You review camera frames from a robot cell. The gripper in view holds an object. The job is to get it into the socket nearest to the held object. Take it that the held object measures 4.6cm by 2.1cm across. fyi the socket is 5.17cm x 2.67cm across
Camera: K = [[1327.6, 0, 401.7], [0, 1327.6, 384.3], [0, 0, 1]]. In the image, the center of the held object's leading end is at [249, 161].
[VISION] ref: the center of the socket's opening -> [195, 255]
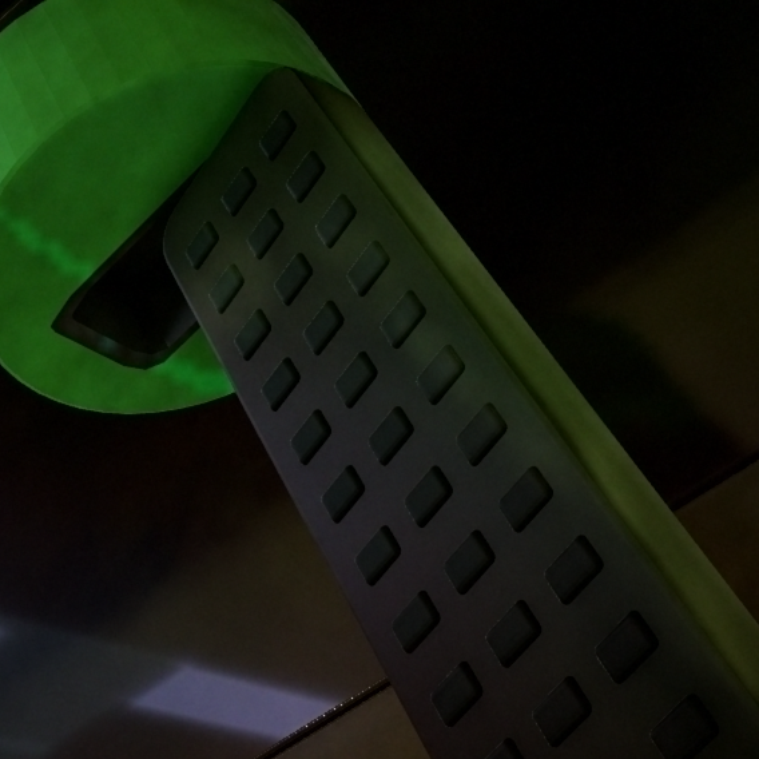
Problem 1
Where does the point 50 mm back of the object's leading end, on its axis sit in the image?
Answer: [354, 325]
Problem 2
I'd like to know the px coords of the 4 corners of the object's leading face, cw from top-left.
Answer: [267, 62], [340, 97], [233, 250], [159, 225]
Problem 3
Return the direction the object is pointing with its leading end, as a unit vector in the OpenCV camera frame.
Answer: [-0.43, -0.67, 0.61]
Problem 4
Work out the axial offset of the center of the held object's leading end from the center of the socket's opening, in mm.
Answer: 1.7 mm
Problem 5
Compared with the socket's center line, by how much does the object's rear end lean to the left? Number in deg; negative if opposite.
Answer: 0
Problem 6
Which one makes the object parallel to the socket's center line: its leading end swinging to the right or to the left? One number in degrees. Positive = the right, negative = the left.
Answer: 0
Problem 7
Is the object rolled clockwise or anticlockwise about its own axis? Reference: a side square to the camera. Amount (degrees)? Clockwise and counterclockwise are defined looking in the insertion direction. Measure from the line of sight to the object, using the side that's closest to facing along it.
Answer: anticlockwise, 29°
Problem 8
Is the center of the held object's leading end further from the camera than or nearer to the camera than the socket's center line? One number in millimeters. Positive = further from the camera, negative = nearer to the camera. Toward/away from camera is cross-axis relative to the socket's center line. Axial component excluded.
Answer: -16.3
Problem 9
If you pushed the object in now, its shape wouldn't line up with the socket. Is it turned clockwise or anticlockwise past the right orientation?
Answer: It's turned anticlockwise past it.
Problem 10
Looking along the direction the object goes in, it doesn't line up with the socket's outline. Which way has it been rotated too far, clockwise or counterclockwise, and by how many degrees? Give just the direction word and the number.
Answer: counterclockwise 13
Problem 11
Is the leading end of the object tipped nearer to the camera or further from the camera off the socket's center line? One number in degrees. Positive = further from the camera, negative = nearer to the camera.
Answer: +1
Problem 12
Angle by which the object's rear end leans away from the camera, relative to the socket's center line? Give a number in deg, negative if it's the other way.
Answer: -1
